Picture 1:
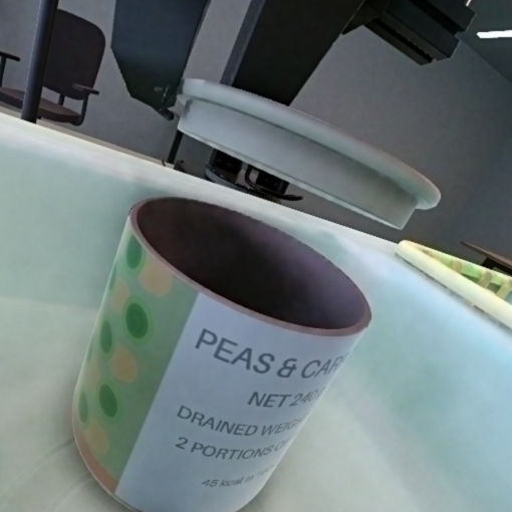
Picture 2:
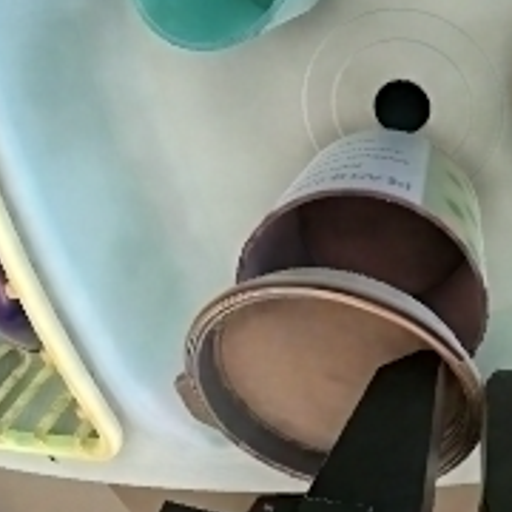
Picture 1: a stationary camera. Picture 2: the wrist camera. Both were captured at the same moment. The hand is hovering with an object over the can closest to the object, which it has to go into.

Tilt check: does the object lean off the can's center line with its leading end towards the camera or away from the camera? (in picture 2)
Towards

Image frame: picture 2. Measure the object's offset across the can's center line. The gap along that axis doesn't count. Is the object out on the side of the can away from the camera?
Yes

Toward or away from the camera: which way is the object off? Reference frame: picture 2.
Away from the camera

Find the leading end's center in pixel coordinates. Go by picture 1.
(285, 178)

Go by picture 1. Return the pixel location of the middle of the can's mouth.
(254, 248)

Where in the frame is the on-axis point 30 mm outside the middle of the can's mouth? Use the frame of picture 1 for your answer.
(307, 134)

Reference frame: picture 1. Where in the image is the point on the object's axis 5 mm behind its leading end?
(294, 160)

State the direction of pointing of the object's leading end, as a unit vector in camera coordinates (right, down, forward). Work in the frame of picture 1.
[-0.40, 0.89, 0.22]

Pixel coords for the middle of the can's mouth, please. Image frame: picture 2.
(357, 311)

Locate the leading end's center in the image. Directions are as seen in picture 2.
(336, 377)

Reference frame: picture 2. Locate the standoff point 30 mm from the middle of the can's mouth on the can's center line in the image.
(331, 395)

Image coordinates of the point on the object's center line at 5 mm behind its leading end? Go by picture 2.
(331, 394)

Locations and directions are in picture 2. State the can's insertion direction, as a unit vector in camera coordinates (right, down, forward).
[0.12, -0.47, 0.88]

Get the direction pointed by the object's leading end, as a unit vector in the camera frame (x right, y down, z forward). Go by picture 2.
[0.16, -0.55, 0.82]

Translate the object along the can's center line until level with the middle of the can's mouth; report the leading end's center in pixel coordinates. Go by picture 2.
(351, 329)

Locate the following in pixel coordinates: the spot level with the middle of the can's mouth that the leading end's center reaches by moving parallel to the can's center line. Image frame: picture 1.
(256, 242)
